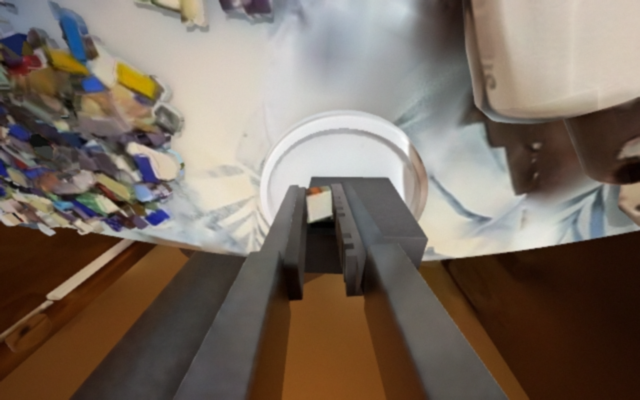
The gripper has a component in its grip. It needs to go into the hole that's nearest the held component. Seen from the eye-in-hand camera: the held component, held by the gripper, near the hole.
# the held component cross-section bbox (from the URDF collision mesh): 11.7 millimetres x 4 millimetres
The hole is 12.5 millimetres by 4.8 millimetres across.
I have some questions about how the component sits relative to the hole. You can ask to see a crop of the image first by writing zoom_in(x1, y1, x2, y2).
zoom_in(270, 160, 370, 260)
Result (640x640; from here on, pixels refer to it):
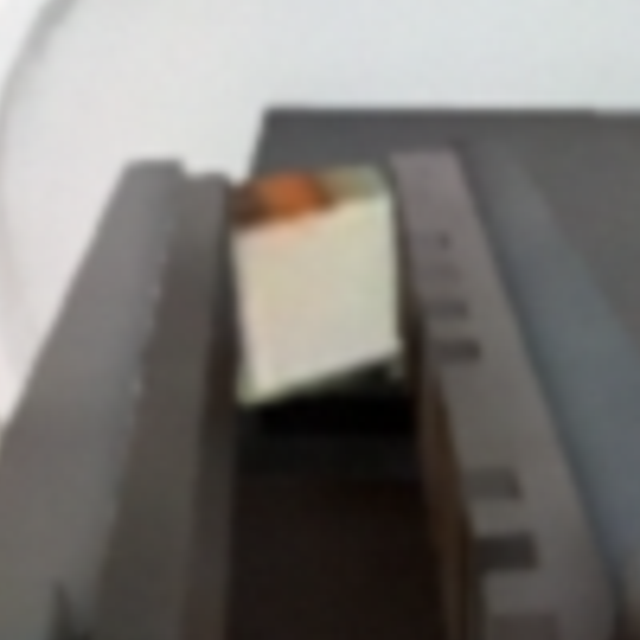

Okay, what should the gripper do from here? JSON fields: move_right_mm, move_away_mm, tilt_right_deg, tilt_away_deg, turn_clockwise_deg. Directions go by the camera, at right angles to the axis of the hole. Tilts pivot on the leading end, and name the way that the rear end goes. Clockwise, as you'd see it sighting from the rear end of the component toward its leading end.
{"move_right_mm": 1.7, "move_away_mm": 0.4, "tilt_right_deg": 0, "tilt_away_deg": 0, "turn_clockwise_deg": 20}

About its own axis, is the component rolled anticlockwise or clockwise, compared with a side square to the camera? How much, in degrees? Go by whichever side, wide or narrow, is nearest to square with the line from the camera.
16° anticlockwise

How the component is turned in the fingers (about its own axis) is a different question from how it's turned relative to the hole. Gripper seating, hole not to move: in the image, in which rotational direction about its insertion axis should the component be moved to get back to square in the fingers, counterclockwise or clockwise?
Clockwise
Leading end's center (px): (319, 374)
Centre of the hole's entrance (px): (344, 414)
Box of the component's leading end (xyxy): [228, 345, 411, 405]
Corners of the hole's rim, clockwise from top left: (258, 392), (434, 397), (435, 437), (251, 432)
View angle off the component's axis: 56°
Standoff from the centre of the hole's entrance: 3.7 mm
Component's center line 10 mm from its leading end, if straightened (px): (317, 244)
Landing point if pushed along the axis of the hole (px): (320, 418)
